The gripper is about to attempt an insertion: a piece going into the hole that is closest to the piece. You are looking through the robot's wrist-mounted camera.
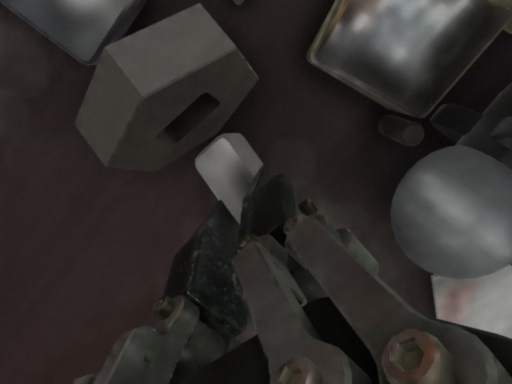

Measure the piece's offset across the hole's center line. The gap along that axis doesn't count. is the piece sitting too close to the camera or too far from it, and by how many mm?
too far from the camera, 14.2 mm
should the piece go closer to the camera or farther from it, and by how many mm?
closer to the camera, 14.2 mm
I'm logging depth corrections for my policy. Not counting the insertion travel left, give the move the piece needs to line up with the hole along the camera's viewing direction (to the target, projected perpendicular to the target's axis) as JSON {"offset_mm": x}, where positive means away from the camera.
{"offset_mm": -14.2}
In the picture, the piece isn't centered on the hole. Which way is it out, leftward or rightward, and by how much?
Rightward, 1.7 mm
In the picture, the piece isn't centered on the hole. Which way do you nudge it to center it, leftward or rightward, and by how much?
Leftward, 1.7 mm
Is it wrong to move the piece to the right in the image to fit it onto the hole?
Yes
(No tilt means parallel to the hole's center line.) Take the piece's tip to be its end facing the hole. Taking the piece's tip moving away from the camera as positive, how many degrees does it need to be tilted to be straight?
3°
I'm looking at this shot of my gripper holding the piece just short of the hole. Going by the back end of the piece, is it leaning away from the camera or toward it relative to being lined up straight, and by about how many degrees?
Away from the camera, 3°
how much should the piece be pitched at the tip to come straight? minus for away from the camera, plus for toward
-3°
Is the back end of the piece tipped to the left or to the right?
left
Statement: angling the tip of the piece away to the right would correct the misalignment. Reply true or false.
false
